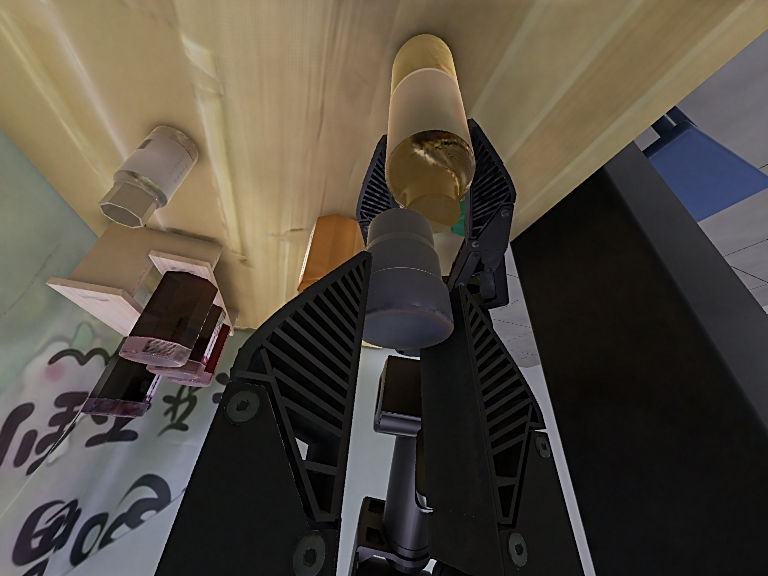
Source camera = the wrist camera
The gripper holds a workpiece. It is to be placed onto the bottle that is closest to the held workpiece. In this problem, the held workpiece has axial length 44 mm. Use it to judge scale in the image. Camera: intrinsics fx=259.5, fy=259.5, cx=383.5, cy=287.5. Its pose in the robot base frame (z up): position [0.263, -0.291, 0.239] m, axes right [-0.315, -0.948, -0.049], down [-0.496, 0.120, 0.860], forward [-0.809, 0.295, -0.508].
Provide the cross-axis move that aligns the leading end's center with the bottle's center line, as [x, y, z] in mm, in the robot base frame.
[-7.7, -12.6, 0.0]

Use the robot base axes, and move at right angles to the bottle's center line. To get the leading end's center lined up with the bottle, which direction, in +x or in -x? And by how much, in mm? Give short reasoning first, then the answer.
Move right ≈ 13.8 mm, along [-0.20, -0.98, 0.00]
Move away from the camera ≈ 5.1 mm, along [-0.98, 0.20, 0.00]
x: 13.8 × -0.2 + 5.1 × -0.98 = -7.8 mm
So: -x, 7.8 mm

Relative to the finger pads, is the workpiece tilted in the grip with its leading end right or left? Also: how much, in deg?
left, 2°

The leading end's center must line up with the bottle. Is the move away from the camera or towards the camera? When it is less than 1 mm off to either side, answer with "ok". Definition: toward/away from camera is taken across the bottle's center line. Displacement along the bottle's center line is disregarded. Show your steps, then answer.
Leading end at [400, 233], bottle at [431, 215]
Gap along the axis ≈ 14.6 mm
Pushed straight on, it lands at [400, 208]
Its miss has a component of 8.6 px towards the camera
Scale that way ≈ 1.69 px/mm
Offset = 8.6 / 1.69 = 5.1 mm
So: away

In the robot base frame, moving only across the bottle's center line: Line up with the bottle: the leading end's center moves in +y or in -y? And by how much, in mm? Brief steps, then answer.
Move right ≈ 13.8 mm, along [-0.20, -0.98, 0.00]
Move away from the camera ≈ 5.1 mm, along [-0.98, 0.20, 0.00]
y: 13.8 × -0.98 + 5.1 × 0.2 = -12.5 mm
So: -y, 12.5 mm

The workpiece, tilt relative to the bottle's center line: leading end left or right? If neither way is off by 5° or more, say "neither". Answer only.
neither

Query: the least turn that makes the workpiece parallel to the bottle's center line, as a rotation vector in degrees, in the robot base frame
[-2, -3, 0]

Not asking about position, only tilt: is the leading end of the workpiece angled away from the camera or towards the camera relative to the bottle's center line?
away

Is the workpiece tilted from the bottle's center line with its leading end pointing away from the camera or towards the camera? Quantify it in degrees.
away, 3°

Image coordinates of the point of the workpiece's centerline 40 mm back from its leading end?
[399, 320]

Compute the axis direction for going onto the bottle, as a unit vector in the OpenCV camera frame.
[0.05, -0.86, 0.51]

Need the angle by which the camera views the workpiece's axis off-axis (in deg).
45°

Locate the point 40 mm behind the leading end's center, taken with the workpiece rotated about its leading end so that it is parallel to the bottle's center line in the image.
[397, 322]

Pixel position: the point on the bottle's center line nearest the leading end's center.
[433, 240]
